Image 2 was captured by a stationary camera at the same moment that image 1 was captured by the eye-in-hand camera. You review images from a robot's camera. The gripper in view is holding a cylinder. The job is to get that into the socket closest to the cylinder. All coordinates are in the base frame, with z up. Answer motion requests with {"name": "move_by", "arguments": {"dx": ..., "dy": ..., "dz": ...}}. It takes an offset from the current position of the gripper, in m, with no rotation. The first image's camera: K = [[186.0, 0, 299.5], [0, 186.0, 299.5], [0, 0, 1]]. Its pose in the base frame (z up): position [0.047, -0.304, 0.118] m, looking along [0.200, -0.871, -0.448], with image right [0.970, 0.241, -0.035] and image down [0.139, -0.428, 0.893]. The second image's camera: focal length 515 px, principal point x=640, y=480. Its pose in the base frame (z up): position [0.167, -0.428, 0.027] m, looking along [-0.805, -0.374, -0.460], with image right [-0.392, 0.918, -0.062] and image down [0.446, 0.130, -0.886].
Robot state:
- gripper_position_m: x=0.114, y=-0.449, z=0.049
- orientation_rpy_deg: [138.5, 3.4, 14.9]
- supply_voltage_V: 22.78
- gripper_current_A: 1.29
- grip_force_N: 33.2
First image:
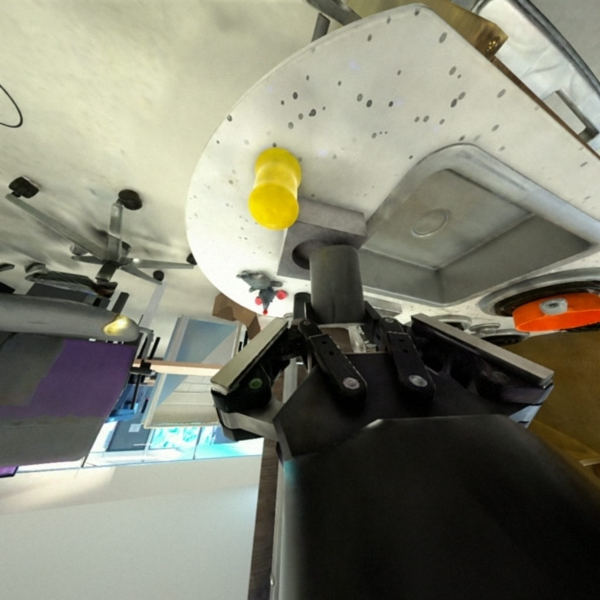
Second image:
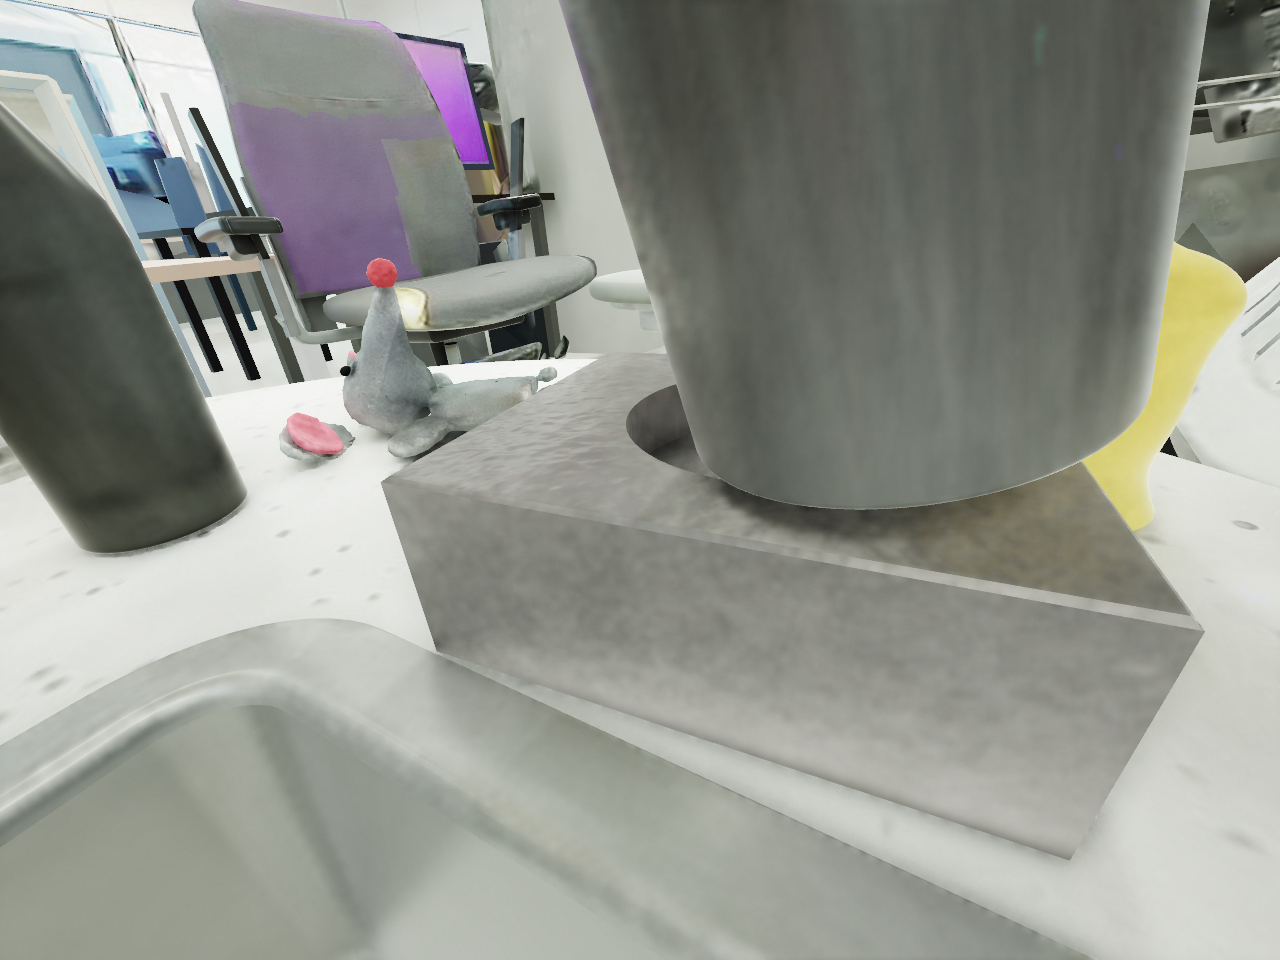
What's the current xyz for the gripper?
x=0.114, y=-0.449, z=0.049
